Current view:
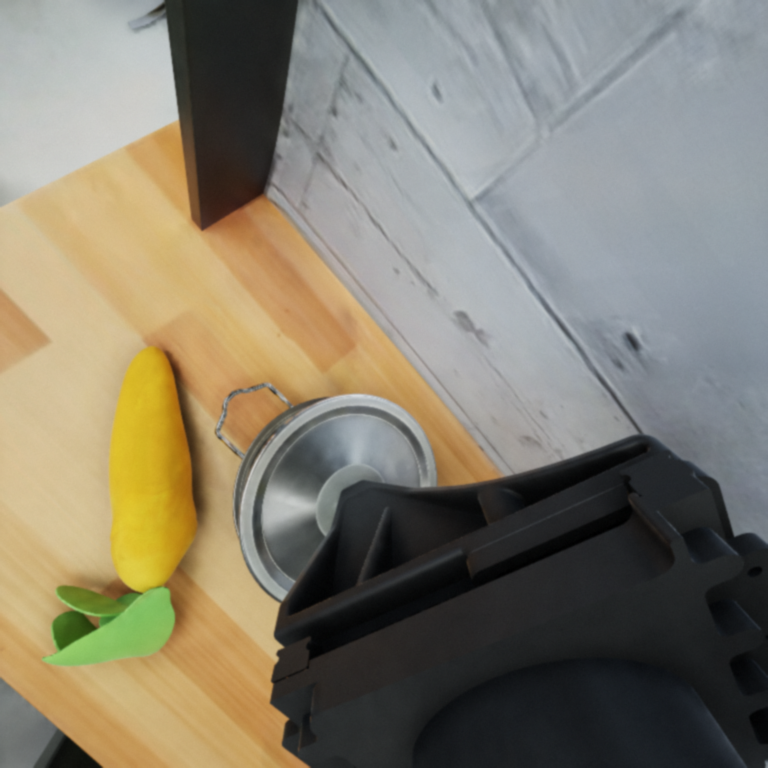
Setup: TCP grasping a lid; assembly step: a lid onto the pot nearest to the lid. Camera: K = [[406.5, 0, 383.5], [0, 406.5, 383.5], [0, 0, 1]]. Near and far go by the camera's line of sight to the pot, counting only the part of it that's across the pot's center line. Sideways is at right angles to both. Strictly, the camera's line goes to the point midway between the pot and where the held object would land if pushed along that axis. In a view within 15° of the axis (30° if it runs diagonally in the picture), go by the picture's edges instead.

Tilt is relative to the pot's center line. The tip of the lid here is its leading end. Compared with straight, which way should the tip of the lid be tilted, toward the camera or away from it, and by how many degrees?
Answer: Away from the camera, 17°
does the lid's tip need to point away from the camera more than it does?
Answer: yes
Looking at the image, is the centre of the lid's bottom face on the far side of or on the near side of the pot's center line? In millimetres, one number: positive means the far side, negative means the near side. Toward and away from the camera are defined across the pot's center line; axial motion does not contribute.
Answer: 1.6
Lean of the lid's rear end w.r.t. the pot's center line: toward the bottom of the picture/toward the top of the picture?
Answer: Down
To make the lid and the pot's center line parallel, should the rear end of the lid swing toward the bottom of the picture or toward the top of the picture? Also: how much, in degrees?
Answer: Up, 2 deg
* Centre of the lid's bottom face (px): (349, 501)
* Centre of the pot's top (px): (337, 494)
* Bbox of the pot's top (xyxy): [232, 396, 427, 599]
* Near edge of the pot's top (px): (250, 442)
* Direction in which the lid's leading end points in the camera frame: [-0.53, -0.07, 0.85]
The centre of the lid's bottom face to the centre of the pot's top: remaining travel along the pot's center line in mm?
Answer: Can't tell exactly when looking along the axis: probably 6 to 28 mm. A look from the side would help.
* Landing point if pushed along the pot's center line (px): (340, 495)
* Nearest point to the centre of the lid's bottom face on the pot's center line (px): (346, 499)
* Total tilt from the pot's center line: 17 deg
